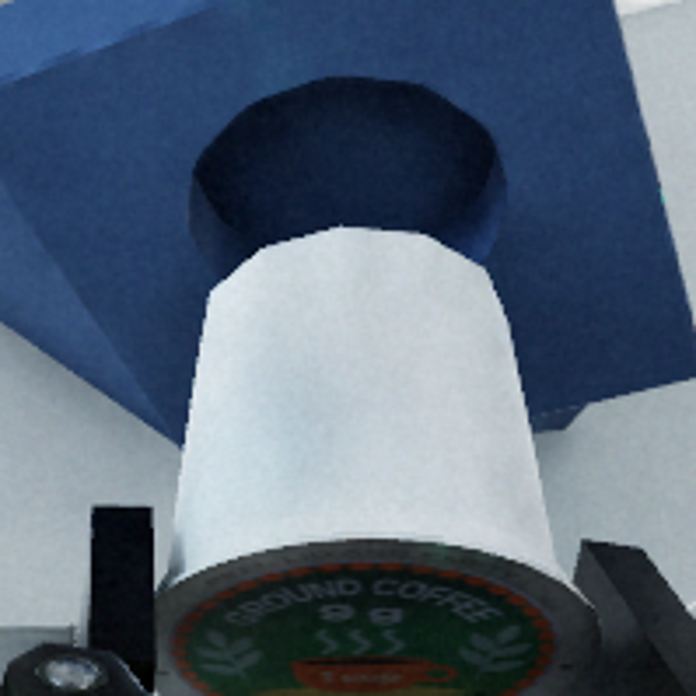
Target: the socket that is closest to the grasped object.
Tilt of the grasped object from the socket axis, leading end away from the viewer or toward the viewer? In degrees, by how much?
6.3° toward

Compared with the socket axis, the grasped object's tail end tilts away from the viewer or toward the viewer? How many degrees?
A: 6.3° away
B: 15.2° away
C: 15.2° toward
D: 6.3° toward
A

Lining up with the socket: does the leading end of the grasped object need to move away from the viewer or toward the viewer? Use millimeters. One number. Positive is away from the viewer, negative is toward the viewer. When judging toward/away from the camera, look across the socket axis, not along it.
-7

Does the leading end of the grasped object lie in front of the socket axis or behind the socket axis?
Behind

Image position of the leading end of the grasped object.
[350, 324]

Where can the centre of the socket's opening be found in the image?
[345, 209]

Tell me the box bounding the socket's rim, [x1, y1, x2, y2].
[187, 76, 509, 322]

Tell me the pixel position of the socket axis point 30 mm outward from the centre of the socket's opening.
[350, 388]

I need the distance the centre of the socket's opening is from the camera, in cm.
19.5 cm

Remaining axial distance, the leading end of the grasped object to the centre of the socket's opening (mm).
13 mm

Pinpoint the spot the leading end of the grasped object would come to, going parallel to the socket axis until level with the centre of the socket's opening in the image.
[348, 253]

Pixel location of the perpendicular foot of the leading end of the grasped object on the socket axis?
[347, 281]

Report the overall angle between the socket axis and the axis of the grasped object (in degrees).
6.3
